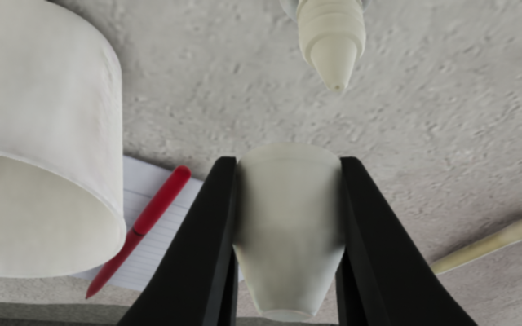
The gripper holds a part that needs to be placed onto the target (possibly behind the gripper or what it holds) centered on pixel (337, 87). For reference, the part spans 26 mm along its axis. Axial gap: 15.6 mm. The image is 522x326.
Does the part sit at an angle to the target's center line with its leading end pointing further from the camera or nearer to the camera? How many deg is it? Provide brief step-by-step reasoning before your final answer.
If it were straight, the part would be seen about 56° from end-on
It's seen about 60° from end-on
Its rear end leans 60 - 56 = 4° further from the camera, so its leading end points nearer to the camera
Answer: 4° nearer

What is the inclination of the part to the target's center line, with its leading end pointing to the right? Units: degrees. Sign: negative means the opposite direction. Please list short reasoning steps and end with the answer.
Leading end at [290, 171]
20 mm back along its center line: [287, 279]
If it were straight, that would be at [297, 276]
The difference has a component of 10.7 px to the left
At about 6.32 px/mm, that's 10.7 / 6.32 = 1.7 mm
Its rear end leans asin(1.7 / 20) = 5° that way, so its leading end points to the right
Answer: 5

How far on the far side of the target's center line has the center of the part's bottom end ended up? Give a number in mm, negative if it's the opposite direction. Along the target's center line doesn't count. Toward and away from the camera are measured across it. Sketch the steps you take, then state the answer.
Leading end at [290, 171], target at [337, 87]
Gap along the axis ≈ 15.6 mm
Pushed straight on, it lands at [285, 105]
Its miss has a component of 12.1 px further from the camera
Scale that way ≈ 3.5 px/mm
Offset = 12.1 / 3.5 = 3.5 mm
Answer: 3.5

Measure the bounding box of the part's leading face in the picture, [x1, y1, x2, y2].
[236, 140, 344, 196]

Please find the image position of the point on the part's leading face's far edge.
[295, 196]

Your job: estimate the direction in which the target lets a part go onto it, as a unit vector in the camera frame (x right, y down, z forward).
[-0.02, -0.82, 0.58]

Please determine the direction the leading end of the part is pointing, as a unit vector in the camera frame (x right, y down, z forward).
[0.05, -0.85, 0.52]

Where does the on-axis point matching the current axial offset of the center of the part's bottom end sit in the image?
[347, 153]
